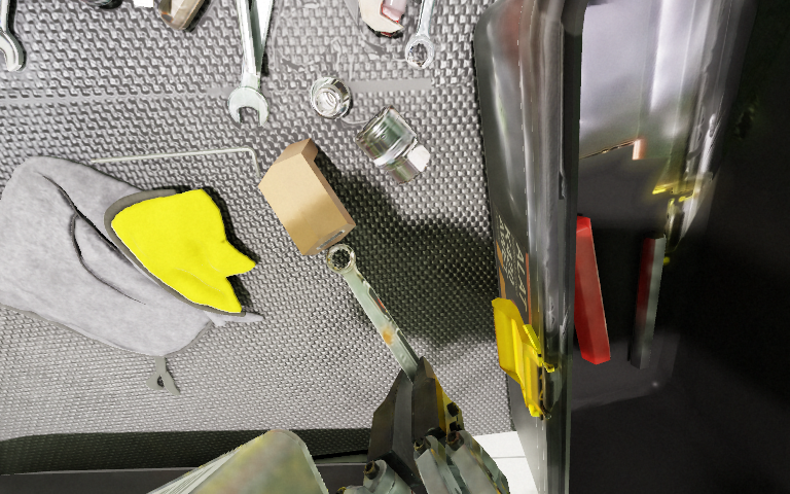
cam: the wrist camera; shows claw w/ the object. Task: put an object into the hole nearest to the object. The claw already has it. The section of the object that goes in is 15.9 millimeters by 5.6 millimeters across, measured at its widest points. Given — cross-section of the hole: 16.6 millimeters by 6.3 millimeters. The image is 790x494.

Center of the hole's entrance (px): (330, 239)
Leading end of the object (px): (333, 246)
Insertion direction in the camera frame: [-0.56, -0.82, 0.09]
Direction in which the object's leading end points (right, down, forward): [-0.54, -0.83, 0.12]
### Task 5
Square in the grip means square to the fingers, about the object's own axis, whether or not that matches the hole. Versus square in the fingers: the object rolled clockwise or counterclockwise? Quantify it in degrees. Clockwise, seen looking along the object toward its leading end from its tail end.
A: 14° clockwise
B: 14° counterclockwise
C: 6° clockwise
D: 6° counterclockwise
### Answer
A
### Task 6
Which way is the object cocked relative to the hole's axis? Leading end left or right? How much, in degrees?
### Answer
Right, 1°
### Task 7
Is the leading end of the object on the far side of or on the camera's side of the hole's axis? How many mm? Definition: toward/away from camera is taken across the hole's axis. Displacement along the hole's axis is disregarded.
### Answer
Unclear from this view: probably between 7.0 mm to the camera's side and 5.0 mm to the far side. A closer look or another angle would help.
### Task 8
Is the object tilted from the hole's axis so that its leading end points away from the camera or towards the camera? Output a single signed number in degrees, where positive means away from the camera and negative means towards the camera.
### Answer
2
